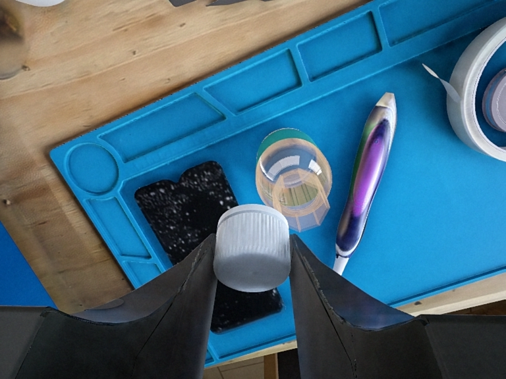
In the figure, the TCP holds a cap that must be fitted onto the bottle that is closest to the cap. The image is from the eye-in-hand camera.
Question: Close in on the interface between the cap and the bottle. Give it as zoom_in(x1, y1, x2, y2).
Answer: zoom_in(150, 130, 360, 340)
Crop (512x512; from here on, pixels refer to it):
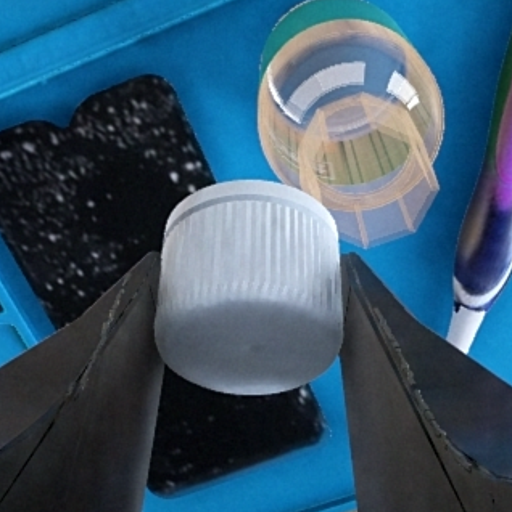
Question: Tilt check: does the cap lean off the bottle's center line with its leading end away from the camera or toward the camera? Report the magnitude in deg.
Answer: 23.9 degrees toward
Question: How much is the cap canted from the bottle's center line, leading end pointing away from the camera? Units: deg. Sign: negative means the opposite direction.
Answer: -23.9
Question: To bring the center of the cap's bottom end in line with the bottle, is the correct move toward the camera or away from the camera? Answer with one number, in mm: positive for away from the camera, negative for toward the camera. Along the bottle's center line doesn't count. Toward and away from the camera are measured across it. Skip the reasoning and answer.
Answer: -3.6
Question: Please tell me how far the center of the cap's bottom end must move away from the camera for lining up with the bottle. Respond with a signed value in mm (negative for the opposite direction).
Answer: -3.6
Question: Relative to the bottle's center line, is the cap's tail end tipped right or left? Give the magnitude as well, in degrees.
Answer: 3.0 degrees left
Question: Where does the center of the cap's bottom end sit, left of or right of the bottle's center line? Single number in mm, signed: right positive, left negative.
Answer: -23.3
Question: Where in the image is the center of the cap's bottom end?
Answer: (251, 239)
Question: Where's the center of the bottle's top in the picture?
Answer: (369, 187)
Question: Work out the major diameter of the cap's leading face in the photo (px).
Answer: 172
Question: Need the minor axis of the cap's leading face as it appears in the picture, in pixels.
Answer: 110
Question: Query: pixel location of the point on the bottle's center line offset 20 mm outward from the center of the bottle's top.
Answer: (383, 232)
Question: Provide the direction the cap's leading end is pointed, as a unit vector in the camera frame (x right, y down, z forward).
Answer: [0.02, -0.69, 0.72]
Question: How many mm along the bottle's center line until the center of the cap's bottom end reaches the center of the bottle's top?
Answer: 9.8 mm
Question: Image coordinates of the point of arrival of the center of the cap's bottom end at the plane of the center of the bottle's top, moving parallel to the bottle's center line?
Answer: (252, 216)
